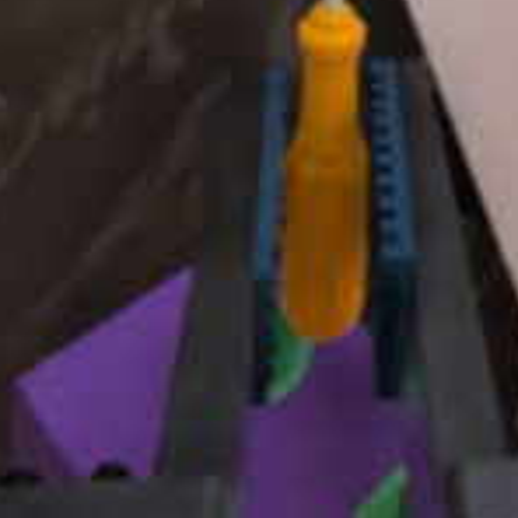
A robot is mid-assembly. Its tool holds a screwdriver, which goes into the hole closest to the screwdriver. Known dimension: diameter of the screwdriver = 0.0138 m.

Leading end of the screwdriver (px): (322, 322)
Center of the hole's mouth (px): (250, 346)
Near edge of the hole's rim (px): (242, 394)
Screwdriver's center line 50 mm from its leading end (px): (330, 61)
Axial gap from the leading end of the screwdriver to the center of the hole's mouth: 12 mm
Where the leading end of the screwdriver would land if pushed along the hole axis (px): (314, 369)
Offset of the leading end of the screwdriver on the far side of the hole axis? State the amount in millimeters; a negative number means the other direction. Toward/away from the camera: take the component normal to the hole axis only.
-3
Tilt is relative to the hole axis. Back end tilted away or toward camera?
away
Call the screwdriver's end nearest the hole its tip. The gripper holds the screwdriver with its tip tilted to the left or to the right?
The tip is tilted to the right.
